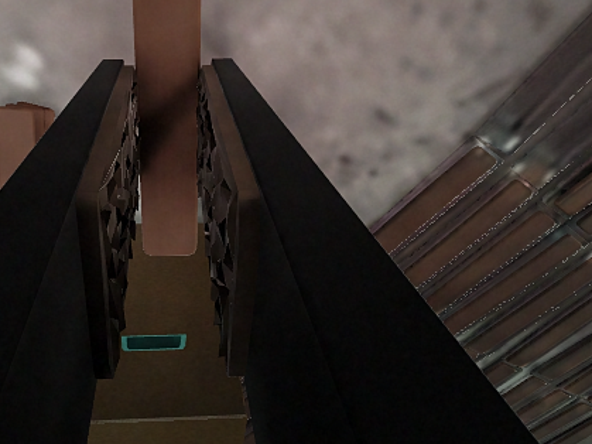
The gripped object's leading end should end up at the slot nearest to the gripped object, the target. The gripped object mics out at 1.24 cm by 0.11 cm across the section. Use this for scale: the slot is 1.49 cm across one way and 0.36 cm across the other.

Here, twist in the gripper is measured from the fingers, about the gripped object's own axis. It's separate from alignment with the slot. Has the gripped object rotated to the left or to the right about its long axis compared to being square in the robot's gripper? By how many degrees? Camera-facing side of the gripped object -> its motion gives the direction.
1.4° left

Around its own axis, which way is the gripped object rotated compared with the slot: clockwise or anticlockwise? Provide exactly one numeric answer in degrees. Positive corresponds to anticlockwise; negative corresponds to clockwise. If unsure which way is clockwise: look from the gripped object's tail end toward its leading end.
-2.2

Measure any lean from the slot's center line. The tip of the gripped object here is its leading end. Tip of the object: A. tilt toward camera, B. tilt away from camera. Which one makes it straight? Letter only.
B

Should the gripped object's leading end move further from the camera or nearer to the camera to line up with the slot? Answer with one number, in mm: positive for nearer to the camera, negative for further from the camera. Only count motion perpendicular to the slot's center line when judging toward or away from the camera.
-2.3

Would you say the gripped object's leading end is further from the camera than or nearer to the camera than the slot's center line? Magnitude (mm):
2.3 mm nearer
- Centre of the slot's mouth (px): (153, 342)
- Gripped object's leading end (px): (169, 255)
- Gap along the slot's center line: 33.0 mm
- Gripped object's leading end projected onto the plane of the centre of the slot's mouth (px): (169, 350)
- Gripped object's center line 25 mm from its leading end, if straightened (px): (170, 162)
